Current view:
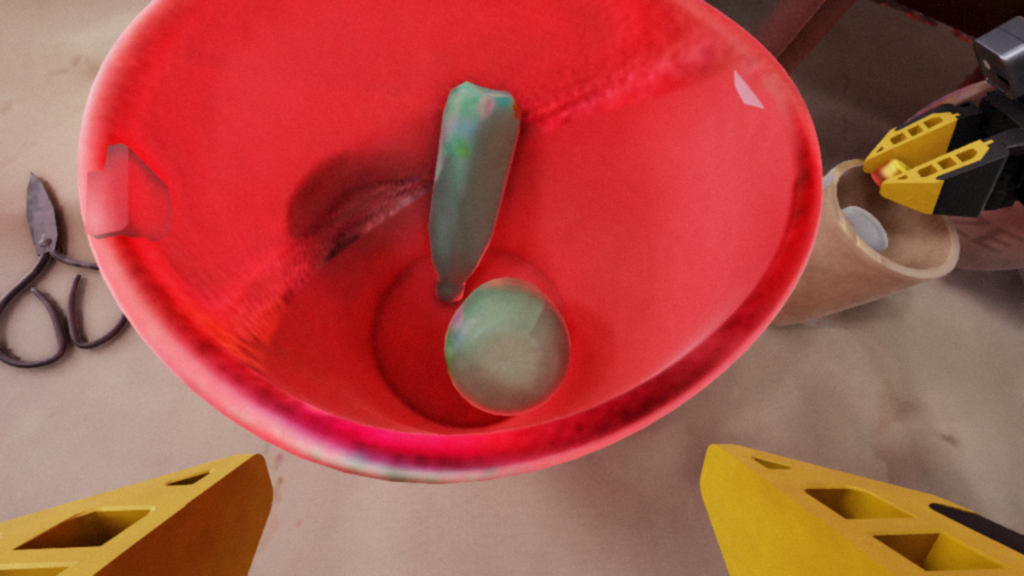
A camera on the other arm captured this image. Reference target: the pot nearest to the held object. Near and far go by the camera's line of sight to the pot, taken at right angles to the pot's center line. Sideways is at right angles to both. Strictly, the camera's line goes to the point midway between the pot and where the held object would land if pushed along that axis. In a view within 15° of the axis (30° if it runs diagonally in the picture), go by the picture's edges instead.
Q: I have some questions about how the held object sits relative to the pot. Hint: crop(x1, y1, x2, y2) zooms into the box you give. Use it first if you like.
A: crop(720, 90, 1000, 370)
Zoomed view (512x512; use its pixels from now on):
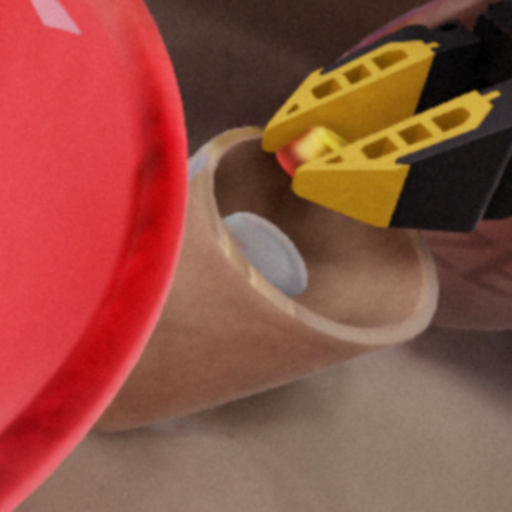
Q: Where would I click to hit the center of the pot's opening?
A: [318, 227]
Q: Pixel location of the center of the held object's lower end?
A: [301, 171]
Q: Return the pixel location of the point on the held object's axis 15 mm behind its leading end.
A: [334, 149]
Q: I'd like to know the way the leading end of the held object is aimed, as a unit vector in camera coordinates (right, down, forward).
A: [-0.33, 0.50, 0.80]
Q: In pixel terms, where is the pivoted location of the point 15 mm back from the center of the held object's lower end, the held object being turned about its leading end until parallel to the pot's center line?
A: [332, 151]
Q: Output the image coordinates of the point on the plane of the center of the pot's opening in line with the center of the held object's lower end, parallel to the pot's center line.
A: [289, 179]
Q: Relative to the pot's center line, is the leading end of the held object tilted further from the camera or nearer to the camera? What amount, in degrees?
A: Nearer, 12.8°
